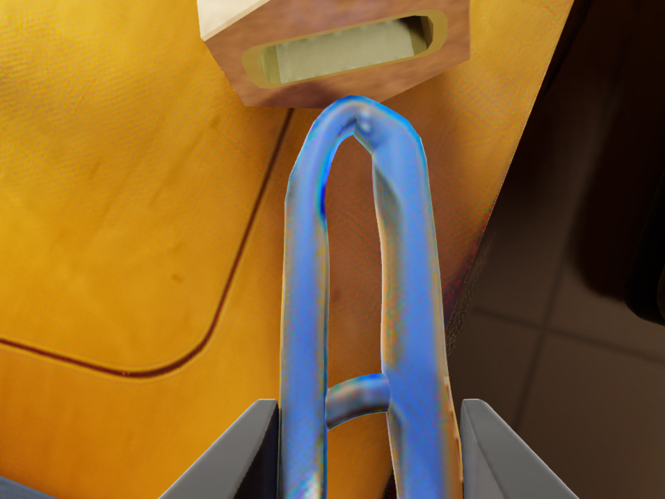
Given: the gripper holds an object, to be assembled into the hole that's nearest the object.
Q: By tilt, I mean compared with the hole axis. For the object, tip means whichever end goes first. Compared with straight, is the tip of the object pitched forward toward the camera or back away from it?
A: The tip is pitched forward toward the camera.
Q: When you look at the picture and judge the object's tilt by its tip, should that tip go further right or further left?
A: The tip should go further left.
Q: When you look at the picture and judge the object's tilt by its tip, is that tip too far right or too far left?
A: The tip is too far right.
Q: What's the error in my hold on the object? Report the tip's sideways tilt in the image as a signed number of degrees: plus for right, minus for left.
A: 8°
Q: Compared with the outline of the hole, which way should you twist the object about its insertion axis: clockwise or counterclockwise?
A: Twist it counterclockwise.
